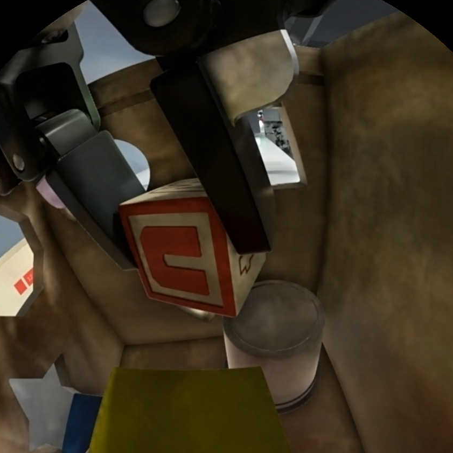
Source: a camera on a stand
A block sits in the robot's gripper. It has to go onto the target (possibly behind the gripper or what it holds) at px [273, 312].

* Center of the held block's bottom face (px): (209, 278)
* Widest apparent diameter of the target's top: 104 px
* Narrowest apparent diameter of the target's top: 79 px
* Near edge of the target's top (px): (285, 357)
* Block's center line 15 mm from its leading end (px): (201, 235)
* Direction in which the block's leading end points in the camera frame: [0.10, 0.84, 0.54]
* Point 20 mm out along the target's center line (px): (273, 266)
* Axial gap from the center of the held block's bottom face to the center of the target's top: 16 mm
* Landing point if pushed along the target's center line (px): (218, 311)

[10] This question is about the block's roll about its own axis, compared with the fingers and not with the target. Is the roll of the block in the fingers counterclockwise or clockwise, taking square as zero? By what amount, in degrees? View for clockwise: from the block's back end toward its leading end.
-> 5° clockwise

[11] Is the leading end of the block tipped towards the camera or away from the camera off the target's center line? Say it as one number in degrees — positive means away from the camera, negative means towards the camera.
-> -5

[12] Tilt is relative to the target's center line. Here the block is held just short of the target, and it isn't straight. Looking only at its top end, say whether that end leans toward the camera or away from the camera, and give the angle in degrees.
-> Away from the camera, 5°

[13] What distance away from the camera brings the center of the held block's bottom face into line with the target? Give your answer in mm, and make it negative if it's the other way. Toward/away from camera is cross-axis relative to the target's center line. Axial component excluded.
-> -4

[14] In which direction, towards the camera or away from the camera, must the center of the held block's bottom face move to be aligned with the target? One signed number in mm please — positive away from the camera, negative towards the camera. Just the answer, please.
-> -4

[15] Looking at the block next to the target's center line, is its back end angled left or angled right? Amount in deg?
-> 2° right

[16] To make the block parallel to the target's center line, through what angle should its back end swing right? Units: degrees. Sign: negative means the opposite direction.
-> -2

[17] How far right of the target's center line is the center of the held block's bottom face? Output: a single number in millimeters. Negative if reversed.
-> -20

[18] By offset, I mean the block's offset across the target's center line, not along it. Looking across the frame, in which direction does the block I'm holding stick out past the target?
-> To the left.
